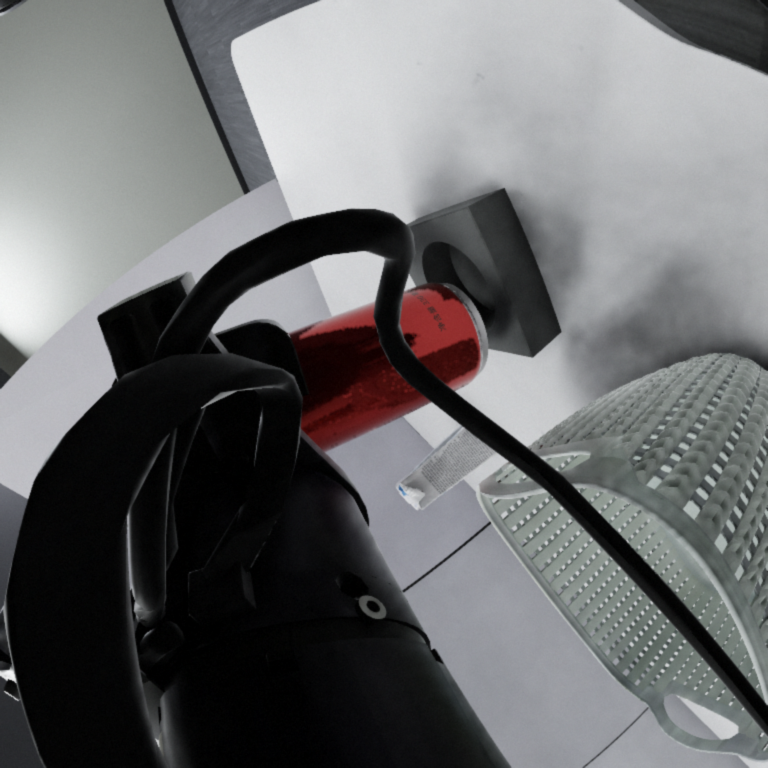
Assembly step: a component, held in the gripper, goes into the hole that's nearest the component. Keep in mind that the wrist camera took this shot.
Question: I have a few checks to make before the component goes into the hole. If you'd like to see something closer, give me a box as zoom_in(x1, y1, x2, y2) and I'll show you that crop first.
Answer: zoom_in(290, 160, 710, 580)
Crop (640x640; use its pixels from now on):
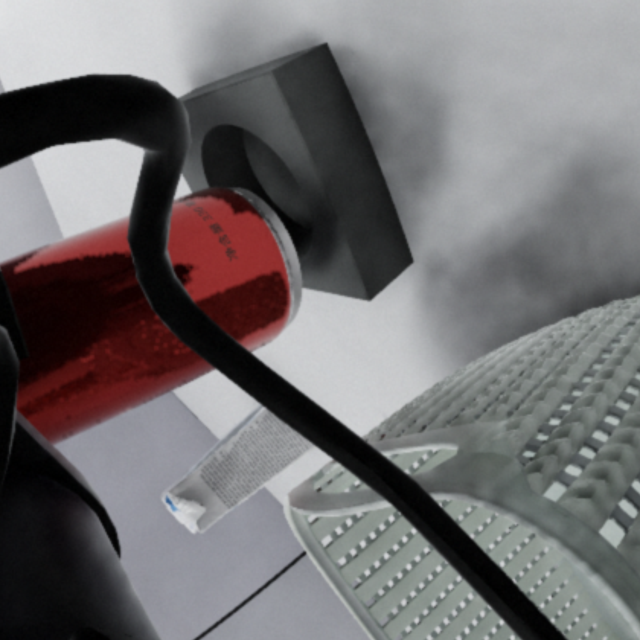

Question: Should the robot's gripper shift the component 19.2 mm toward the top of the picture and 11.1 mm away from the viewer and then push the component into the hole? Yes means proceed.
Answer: No. Swing the component's tail end 12° toward the bottom of the picture and 5° away from the viewer, pivoting on its leading end. Then make that move, and slide it straight in.
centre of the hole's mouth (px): [253, 195]
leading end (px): [254, 258]
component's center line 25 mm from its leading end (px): [195, 283]
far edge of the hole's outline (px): [226, 217]
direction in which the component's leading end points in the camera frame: [0.87, -0.38, 0.31]
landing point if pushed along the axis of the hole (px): [295, 228]
